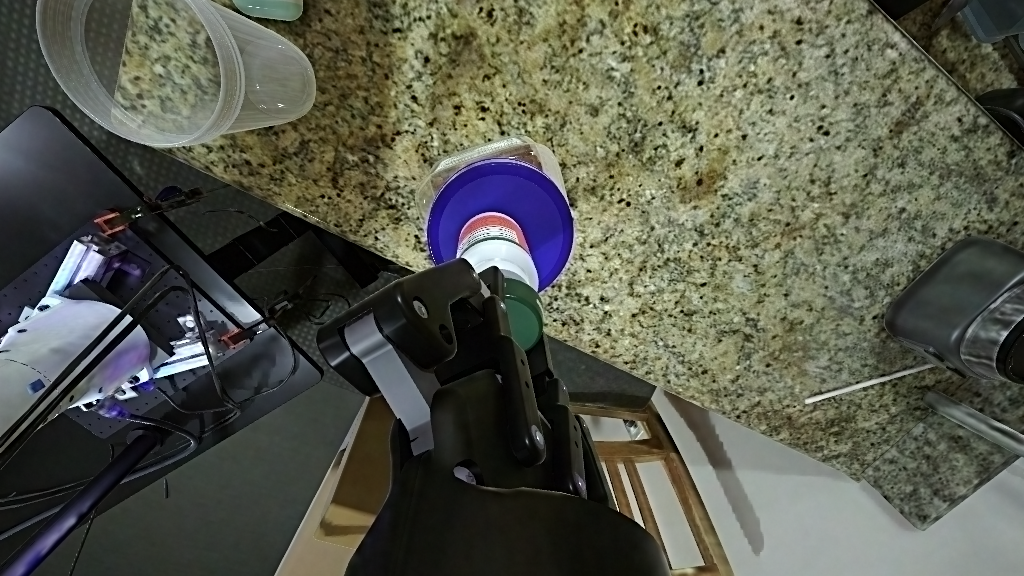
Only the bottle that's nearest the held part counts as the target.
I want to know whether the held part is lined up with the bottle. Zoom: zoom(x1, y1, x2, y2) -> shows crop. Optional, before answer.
zoom(410, 220, 580, 390)
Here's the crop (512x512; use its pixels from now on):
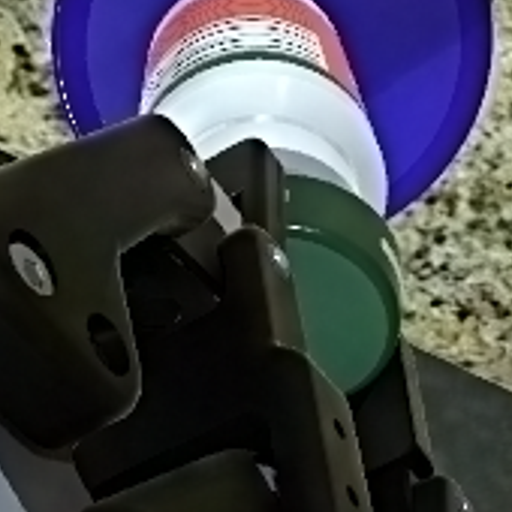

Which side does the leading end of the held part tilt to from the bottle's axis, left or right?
Right

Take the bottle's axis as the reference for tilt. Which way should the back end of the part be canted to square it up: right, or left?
It should be canted right.

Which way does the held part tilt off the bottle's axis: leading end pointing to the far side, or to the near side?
Near side

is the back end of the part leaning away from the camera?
yes

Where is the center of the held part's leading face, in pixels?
(290, 269)

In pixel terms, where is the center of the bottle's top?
(265, 245)

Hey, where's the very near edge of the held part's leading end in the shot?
(275, 173)

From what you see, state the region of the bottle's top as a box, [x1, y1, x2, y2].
[158, 147, 369, 337]

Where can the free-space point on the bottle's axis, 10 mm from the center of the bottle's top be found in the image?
(267, 271)

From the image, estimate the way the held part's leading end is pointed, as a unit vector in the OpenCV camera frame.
[0.09, -0.54, 0.84]

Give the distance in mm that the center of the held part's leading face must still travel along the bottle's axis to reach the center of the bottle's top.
10 mm

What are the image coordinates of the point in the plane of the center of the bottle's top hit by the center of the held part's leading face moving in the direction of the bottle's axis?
(286, 243)

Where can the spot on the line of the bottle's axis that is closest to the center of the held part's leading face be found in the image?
(267, 271)

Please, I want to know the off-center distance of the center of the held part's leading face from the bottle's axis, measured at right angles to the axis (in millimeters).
4 mm
